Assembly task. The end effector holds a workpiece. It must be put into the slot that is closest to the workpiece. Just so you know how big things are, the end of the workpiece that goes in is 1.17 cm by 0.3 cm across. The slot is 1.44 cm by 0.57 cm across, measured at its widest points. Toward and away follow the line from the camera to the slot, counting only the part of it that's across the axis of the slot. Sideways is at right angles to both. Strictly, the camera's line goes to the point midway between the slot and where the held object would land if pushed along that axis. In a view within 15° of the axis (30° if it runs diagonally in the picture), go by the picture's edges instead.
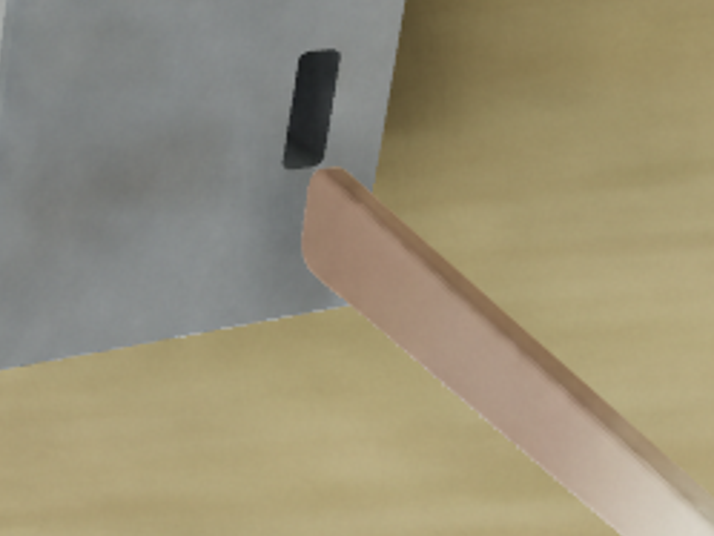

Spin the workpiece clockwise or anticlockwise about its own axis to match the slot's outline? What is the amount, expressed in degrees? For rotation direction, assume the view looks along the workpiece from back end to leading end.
clockwise, 2.3°
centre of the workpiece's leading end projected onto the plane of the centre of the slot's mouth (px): (246,150)
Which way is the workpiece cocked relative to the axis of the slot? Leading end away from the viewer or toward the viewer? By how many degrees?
away, 0.3°
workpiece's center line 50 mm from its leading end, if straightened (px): (635,485)
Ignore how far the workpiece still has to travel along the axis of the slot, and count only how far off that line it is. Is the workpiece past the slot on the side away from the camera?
No
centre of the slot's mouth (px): (311,109)
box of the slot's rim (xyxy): [280, 48, 341, 171]
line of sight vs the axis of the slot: 40.6°
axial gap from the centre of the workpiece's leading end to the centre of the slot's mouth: 14.7 mm
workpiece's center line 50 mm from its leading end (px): (633,485)
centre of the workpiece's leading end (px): (314,209)
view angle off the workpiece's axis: 42.4°
